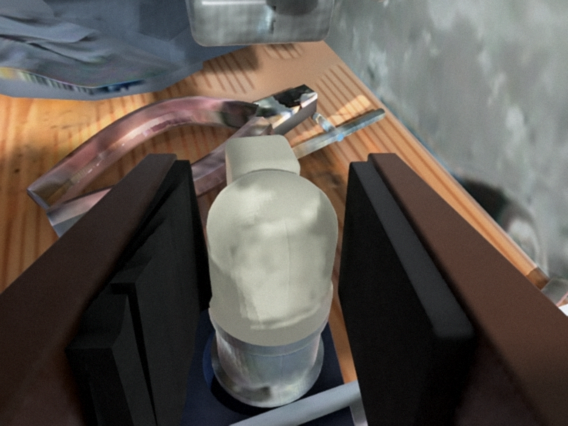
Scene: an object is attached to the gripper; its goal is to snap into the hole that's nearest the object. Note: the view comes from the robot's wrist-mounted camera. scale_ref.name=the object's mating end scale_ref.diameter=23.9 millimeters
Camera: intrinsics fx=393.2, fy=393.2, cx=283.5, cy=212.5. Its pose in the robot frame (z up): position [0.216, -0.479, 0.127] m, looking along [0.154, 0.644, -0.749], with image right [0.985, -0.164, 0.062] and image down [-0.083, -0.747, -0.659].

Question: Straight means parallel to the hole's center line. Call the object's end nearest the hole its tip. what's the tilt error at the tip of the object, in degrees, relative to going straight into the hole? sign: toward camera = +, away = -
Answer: +10°
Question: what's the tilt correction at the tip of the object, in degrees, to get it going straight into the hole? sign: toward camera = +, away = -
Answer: -10°
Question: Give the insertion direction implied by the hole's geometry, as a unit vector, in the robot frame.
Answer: [0.00, 0.00, -1.00]
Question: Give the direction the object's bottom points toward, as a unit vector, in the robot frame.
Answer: [-0.02, -0.17, -0.99]
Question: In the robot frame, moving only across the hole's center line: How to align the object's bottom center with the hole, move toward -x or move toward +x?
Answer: -x
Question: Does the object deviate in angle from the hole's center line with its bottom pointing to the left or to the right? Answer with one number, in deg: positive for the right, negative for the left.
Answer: 1
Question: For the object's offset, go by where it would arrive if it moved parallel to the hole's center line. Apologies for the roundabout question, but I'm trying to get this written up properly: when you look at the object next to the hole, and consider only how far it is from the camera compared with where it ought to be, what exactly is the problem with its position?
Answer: It's too close to the camera
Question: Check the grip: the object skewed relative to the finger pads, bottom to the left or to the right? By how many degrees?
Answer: 2 degrees left
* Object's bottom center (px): x=267, y=351
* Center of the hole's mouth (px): x=258, y=357
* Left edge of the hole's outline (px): x=203, y=354
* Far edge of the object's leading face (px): x=269, y=306
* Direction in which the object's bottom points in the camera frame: [-0.05, 0.78, 0.63]
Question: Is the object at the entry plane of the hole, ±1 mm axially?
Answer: No
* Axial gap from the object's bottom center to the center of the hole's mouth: 8 mm
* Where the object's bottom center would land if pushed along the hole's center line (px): x=266, y=364
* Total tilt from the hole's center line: 10 degrees
